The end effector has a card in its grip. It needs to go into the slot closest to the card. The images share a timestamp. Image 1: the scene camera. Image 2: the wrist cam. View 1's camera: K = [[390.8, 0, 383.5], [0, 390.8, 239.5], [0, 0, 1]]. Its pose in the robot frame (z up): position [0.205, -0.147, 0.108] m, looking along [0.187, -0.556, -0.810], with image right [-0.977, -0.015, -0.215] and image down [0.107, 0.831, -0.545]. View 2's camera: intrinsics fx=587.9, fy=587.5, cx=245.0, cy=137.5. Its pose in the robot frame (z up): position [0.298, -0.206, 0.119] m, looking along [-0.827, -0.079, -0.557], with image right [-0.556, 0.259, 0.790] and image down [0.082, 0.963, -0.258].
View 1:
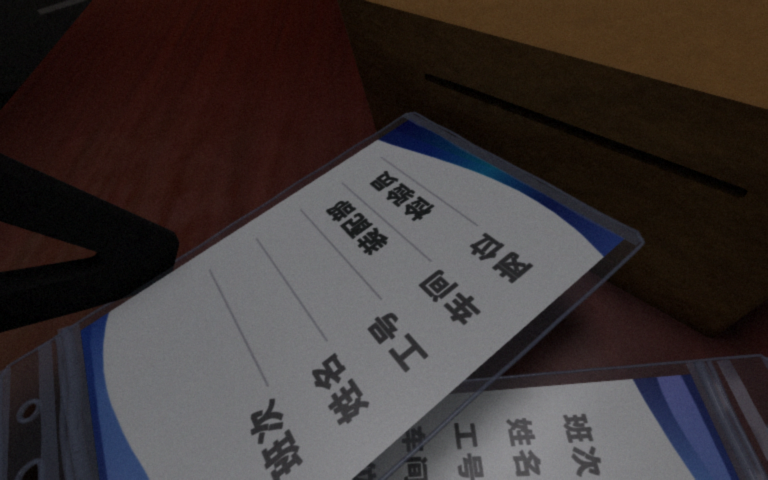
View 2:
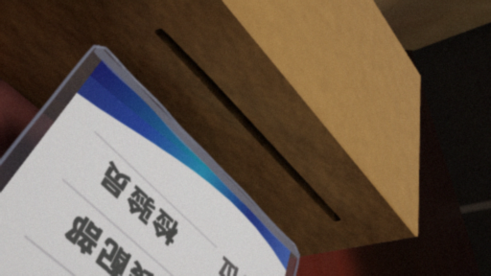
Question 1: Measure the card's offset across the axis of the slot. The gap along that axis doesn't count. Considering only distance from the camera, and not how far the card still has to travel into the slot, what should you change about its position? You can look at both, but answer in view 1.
Move it closer to the camera
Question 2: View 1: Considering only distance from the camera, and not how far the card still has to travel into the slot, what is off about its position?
It is too far from the camera
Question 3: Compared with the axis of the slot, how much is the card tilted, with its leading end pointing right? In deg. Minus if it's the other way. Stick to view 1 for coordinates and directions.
+9
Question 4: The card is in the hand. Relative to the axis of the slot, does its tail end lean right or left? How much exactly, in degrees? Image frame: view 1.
Left, 9°
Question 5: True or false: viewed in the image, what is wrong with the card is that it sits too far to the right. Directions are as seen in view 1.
False
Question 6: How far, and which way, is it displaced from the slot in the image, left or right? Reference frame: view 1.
1.7 mm left
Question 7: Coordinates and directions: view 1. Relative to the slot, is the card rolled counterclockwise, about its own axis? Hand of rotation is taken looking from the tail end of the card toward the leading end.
Yes
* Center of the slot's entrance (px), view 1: x=549, y=121
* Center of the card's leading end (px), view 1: x=502, y=159
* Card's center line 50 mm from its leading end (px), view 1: x=328, y=285
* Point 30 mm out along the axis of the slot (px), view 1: x=461, y=213
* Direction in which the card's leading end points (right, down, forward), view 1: [0.79, -0.57, 0.24]
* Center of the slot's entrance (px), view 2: x=261, y=138
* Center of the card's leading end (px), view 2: x=209, y=155
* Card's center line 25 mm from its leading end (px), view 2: x=173, y=241
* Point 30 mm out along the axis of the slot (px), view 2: x=233, y=251
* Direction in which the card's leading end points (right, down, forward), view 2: [0.24, -0.64, 0.73]
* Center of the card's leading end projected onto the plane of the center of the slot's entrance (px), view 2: x=217, y=131
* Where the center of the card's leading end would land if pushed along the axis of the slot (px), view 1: x=521, y=140
